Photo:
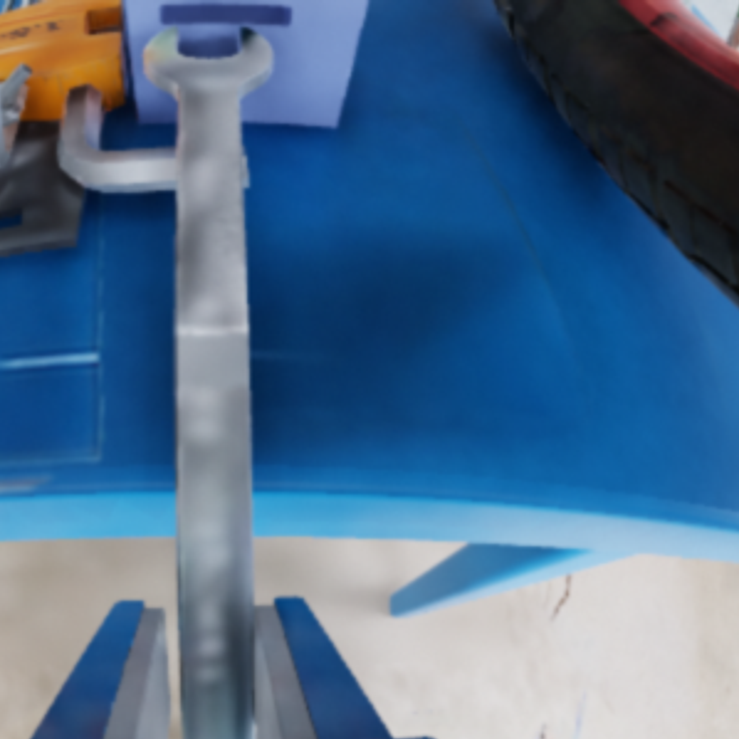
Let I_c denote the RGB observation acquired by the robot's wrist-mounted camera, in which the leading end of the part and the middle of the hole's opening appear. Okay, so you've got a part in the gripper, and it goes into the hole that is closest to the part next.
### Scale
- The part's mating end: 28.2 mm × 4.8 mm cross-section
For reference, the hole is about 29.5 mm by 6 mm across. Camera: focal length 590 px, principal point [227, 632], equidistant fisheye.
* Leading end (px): [208, 31]
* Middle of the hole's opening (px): [225, 13]
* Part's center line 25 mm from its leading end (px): [208, 90]
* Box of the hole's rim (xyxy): [158, 4, 293, 26]
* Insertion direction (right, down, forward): [-0.03, -1.00, 0.05]
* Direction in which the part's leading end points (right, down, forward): [-0.02, -1.00, -0.05]
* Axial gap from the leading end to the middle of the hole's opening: 0.3 mm
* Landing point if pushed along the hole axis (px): [208, 30]
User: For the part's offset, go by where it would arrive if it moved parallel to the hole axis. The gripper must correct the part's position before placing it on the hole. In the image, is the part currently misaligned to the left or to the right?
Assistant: To the left
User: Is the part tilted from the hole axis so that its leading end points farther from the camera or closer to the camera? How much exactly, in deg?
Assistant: 5° closer
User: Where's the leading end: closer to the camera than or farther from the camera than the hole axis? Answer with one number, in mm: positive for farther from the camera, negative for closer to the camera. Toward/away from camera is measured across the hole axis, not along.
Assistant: 5.0
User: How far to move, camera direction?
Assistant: 5.0 mm toward the camera.
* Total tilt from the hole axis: 5°
